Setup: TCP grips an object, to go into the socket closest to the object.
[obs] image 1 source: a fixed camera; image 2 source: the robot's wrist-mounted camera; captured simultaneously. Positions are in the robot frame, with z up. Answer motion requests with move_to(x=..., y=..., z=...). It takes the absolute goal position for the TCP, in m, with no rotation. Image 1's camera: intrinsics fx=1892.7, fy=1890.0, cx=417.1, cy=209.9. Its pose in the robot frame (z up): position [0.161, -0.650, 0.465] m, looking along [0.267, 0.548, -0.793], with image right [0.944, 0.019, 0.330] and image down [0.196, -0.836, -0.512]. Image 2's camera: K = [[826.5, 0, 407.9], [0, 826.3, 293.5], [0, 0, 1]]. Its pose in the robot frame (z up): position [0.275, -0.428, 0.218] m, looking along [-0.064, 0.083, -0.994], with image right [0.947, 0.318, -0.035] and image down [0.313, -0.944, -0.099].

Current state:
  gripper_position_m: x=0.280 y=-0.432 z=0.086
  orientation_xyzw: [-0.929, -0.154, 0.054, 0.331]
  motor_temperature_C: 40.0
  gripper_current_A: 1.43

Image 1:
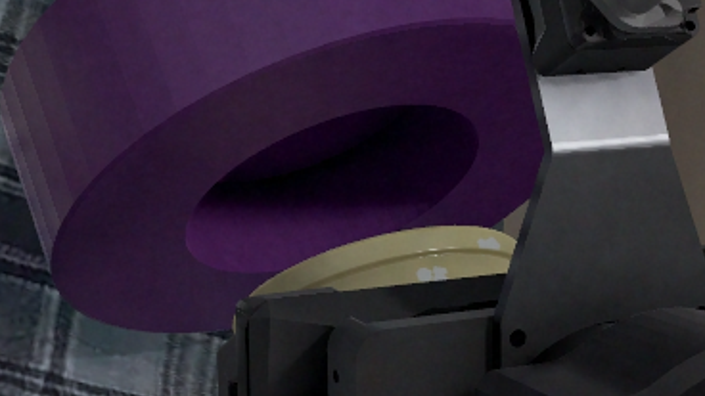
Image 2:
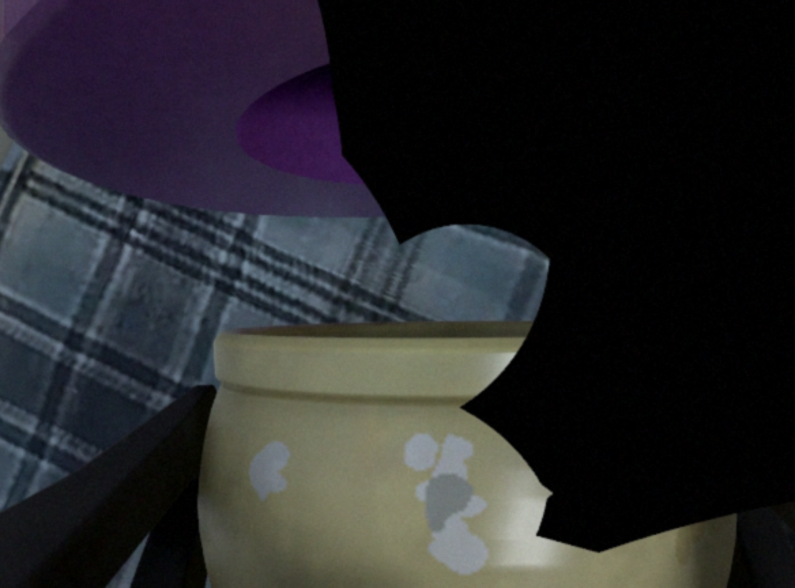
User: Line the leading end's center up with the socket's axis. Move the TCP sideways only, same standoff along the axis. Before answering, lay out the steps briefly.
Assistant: Now at x=0.280 y=-0.432 z=0.086
Move by x=0.005 y=0.002 z=-0.013
x: 0.280 + 0.005 = 0.285
y: -0.432 + 0.002 = -0.430
z: 0.086 - 0.013 = 0.073
So: move_to(x=0.285, y=-0.430, z=0.073)
